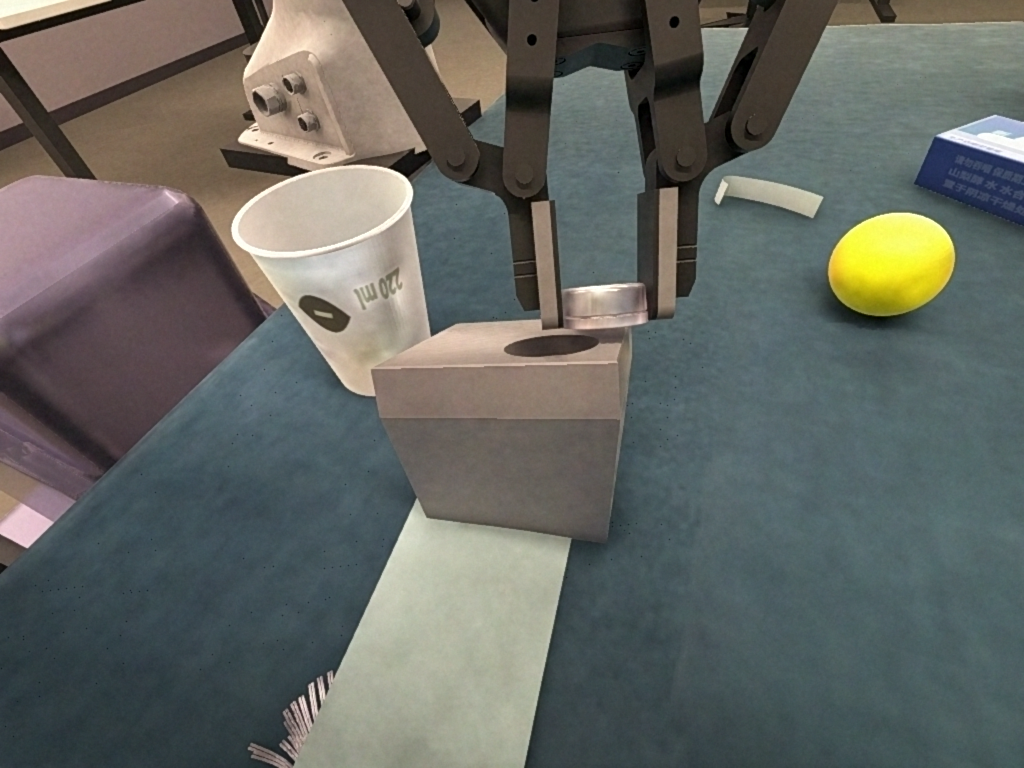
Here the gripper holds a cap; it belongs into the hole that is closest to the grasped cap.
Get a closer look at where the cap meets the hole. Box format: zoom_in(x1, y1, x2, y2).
zoom_in(460, 170, 780, 490)
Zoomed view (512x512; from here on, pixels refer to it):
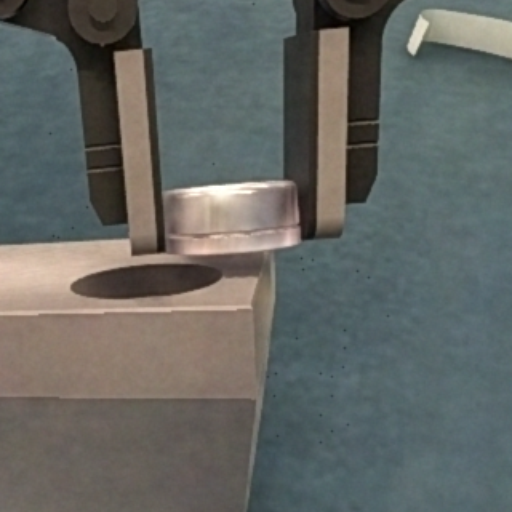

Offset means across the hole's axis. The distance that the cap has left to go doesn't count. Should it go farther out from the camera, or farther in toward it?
Farther in toward the camera, 5.7 mm.

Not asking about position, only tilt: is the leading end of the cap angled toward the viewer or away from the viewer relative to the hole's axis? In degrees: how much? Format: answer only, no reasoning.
Toward, 6°

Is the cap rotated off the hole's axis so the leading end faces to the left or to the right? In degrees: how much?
0°

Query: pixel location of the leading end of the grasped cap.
x=229, y=247

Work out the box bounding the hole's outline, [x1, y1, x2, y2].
[69, 263, 222, 299]

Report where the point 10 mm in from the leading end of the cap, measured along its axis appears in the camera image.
x=226, y=197

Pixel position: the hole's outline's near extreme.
x=142, y=298

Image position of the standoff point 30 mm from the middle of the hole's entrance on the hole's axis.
x=133, y=124

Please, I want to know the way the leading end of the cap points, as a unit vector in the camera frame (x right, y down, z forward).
[0.09, 0.98, 0.19]

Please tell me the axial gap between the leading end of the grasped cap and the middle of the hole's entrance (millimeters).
4.2 mm

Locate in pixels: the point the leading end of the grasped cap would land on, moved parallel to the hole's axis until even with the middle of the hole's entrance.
x=230, y=267

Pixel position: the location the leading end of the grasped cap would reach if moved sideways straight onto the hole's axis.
x=143, y=259
